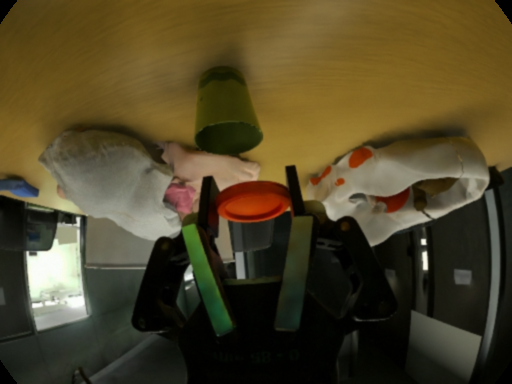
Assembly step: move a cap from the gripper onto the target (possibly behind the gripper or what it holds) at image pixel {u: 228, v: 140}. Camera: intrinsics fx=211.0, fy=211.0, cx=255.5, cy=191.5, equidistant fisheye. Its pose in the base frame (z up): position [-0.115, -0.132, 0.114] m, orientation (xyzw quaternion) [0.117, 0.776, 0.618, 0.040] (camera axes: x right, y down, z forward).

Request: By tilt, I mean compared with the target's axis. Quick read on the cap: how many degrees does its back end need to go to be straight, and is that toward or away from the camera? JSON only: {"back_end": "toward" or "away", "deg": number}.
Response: {"back_end": "away", "deg": 13.9}

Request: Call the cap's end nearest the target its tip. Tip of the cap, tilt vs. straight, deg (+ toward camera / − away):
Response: -13.9°

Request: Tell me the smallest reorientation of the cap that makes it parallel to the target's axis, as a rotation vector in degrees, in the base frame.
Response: [-13, 4, 0]

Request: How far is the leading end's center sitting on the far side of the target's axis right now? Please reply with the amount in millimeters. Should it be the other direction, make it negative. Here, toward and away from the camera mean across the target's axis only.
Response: +20.0

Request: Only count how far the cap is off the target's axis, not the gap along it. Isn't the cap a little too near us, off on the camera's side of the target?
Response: No

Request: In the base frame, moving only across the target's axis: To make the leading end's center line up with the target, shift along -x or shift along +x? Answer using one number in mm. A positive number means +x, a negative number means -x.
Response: +7.7

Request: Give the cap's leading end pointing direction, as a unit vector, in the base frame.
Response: [0.07, 0.23, -0.97]
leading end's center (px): [253, 199]
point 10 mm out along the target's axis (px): [229, 154]
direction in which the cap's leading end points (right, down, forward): [-0.10, -0.88, 0.46]
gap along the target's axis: 35.4 mm
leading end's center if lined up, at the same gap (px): [230, 194]
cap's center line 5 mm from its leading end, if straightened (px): [253, 207]
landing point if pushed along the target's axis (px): [249, 152]
